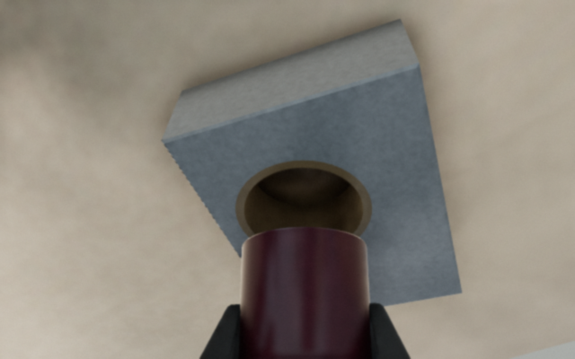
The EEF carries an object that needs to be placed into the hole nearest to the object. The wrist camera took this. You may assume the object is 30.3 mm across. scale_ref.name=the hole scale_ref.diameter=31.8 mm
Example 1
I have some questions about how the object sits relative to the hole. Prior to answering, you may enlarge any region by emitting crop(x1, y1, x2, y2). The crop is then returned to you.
crop(140, 39, 460, 359)
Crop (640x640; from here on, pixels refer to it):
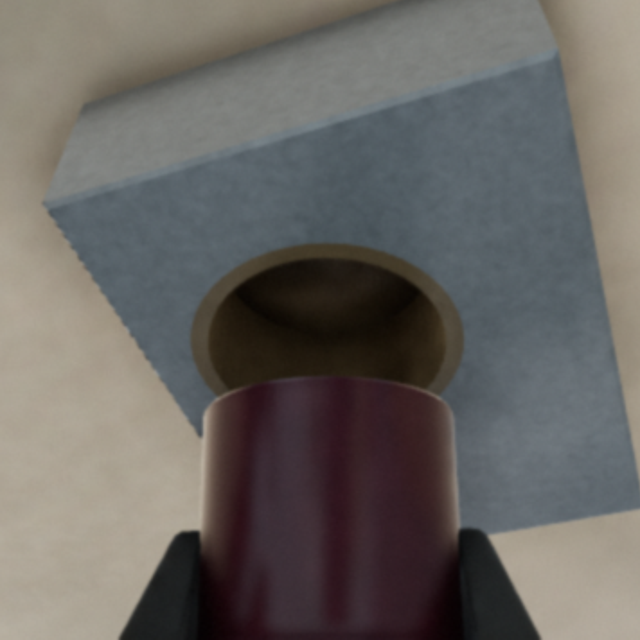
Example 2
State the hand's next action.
Tilt the object's back end 22° toward the camera, pivoting on its leading end. Shift the object 0.6 mm away from the camera. Then slide it straight in.
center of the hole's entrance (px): (326, 349)
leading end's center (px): (327, 418)
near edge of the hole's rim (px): (326, 257)
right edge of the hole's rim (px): (446, 349)
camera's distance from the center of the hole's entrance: 11.9 cm
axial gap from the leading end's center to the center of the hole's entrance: 12.6 mm
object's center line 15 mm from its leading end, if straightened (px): (327, 523)
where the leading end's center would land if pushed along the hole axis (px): (328, 346)
